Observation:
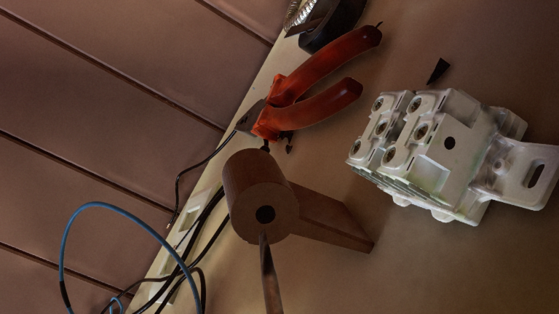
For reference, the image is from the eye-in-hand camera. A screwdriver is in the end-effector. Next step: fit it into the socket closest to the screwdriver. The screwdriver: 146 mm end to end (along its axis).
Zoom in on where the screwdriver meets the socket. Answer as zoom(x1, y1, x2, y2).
zoom(160, 144, 330, 314)
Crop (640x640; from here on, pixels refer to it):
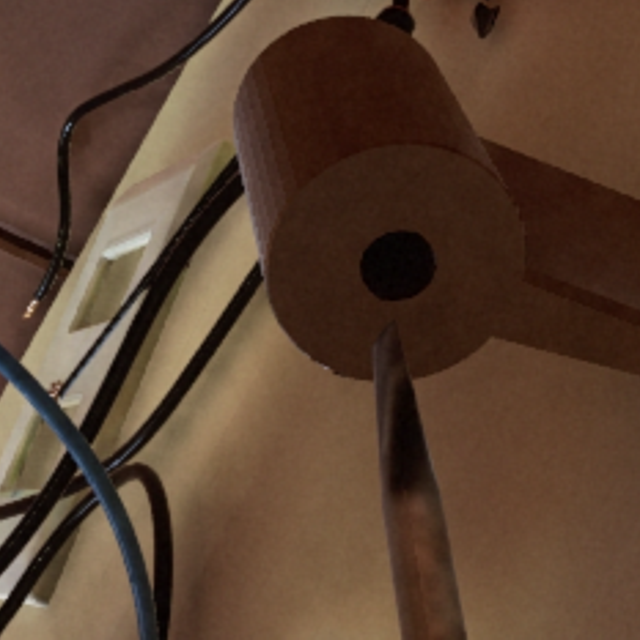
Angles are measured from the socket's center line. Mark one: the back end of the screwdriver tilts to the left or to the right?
left
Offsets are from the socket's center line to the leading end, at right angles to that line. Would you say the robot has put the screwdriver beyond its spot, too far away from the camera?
No
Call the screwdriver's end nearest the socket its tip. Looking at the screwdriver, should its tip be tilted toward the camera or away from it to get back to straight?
away
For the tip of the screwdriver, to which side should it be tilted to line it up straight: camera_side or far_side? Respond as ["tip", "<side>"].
["tip", "far_side"]
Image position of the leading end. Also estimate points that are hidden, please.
x=383, y=334
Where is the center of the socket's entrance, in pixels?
x=398, y=266
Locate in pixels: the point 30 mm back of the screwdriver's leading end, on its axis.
x=430, y=617
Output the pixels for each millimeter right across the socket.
9.9
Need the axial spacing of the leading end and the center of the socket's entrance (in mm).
24 mm
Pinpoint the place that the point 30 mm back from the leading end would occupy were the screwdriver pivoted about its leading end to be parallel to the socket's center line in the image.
x=447, y=524
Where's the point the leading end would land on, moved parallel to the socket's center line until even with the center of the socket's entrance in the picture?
x=346, y=224
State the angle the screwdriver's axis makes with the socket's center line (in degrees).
17°
